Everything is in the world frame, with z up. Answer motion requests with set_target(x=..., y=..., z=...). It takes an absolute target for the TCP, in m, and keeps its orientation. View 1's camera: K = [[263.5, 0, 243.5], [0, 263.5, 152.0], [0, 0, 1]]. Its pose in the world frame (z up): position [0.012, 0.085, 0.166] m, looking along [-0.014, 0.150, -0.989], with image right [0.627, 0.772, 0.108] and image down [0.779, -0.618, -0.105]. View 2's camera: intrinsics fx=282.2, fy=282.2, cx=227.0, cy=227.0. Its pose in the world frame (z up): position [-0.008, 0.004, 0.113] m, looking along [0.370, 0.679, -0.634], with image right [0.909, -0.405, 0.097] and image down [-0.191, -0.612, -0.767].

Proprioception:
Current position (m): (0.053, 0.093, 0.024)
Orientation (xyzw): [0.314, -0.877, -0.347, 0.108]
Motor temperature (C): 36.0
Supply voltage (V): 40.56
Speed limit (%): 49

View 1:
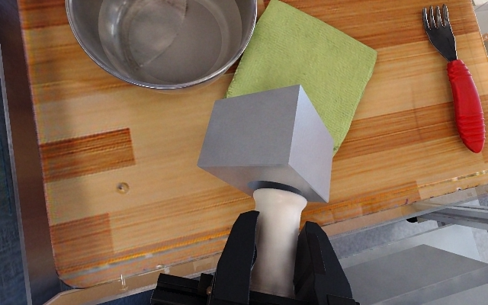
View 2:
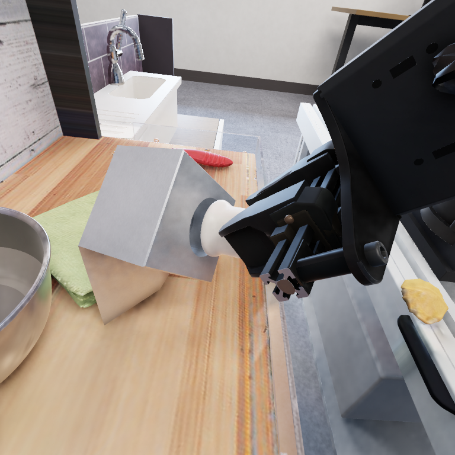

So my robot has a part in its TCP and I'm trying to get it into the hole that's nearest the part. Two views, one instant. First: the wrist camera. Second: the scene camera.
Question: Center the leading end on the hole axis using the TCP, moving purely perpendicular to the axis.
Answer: set_target(x=0.049, y=0.091, z=0.027)

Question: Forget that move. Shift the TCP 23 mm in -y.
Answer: set_target(x=0.053, y=0.070, z=0.024)

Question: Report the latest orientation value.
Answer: [0.314, -0.877, -0.347, 0.108]
